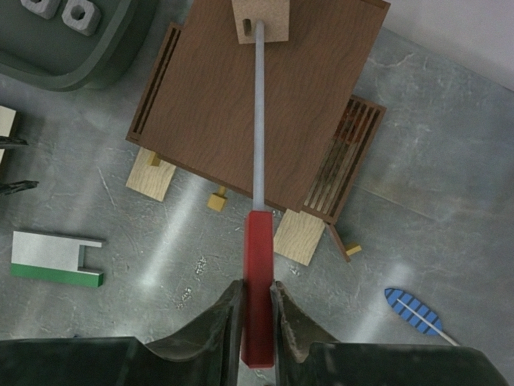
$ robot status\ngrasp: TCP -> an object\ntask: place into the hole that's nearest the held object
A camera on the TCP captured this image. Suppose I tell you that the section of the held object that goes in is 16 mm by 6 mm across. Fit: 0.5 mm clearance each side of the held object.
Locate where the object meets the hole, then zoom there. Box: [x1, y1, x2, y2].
[210, 0, 310, 100]
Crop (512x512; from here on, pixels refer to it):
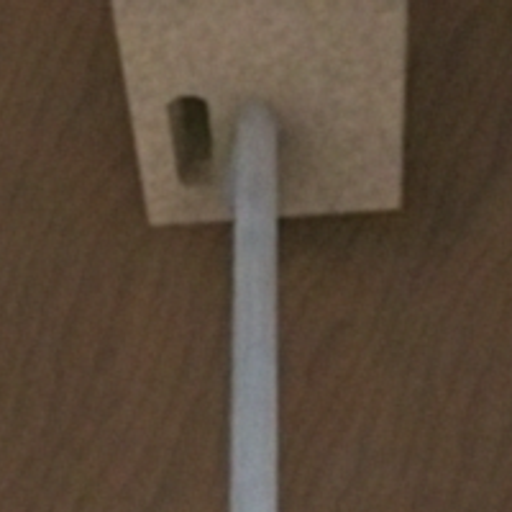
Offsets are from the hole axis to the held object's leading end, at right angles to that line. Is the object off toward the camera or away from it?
toward
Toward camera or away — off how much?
1.1 mm toward the camera.
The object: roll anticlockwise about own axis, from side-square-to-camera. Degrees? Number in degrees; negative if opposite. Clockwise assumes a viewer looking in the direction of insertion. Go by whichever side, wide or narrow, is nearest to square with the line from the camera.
-12
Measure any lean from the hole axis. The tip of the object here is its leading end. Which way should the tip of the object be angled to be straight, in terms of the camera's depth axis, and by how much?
Toward the camera, 6°
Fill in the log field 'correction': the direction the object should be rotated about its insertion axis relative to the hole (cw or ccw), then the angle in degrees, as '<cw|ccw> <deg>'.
ccw 17
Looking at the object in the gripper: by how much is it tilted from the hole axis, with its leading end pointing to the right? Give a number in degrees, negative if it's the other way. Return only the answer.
1
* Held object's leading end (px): (249, 151)
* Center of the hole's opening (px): (192, 142)
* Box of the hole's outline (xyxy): [167, 95, 216, 186]
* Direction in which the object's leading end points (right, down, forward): [0.01, -0.91, 0.41]
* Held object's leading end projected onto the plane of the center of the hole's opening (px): (249, 137)
